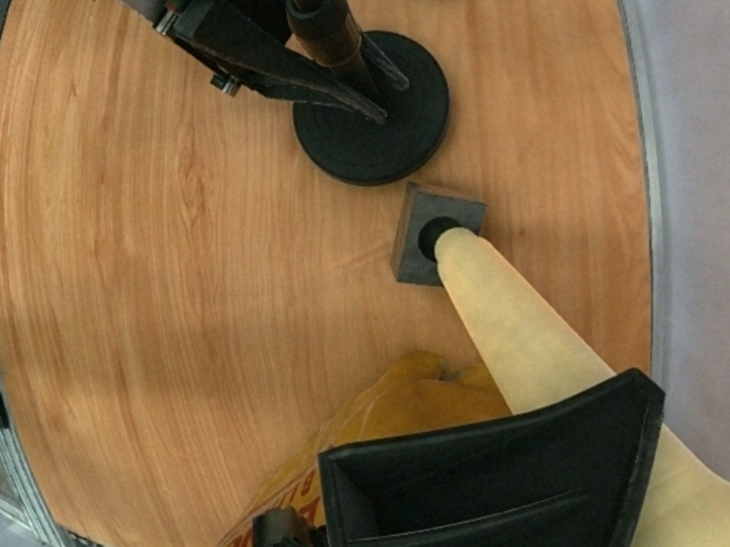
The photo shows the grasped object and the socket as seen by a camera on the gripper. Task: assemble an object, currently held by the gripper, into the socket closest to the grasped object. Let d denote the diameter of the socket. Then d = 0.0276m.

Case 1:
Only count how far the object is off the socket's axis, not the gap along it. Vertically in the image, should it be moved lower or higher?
Higher

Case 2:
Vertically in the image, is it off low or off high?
Low

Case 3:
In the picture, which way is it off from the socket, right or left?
right

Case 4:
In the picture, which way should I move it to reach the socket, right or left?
left

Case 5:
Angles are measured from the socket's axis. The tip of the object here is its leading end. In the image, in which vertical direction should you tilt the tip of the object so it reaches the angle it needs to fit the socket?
Down
